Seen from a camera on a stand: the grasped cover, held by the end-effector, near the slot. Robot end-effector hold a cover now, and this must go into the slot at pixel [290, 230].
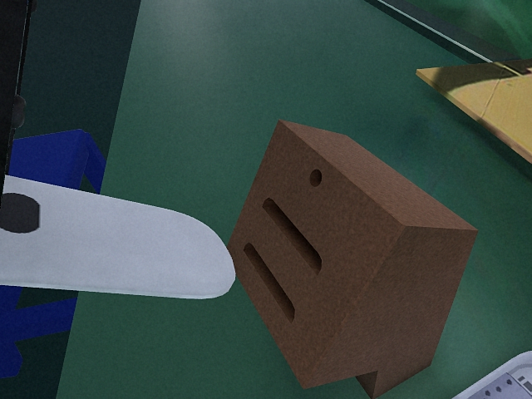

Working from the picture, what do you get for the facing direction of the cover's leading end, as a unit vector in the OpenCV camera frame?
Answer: [0.79, 0.21, 0.58]
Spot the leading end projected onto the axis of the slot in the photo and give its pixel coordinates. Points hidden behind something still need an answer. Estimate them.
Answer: (234, 228)
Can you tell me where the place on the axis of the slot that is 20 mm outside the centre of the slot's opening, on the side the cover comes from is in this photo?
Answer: (240, 229)
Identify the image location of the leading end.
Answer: (227, 254)
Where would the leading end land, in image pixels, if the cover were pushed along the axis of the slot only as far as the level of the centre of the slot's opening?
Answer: (282, 254)
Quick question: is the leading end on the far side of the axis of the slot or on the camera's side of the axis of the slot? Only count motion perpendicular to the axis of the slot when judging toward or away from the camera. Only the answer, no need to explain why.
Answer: Far side
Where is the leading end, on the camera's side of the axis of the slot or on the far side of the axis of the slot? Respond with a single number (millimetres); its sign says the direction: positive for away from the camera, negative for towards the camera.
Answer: 4
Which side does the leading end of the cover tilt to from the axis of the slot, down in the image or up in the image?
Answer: Down
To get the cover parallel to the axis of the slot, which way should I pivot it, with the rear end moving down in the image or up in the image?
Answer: Down
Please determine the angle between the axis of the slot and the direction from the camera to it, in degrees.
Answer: 51
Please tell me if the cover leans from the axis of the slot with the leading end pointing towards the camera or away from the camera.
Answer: Away
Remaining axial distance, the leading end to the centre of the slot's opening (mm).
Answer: 22 mm
